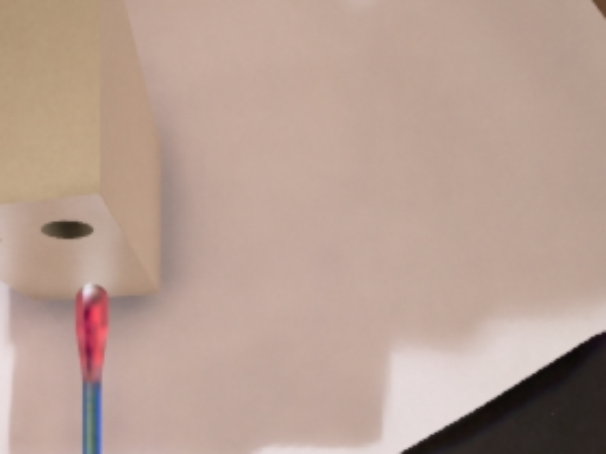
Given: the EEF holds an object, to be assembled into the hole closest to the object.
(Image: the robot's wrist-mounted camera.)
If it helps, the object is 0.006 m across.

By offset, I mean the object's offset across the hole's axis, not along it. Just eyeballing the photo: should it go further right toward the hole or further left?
It should go further left.
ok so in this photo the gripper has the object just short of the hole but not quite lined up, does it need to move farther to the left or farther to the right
farther to the left
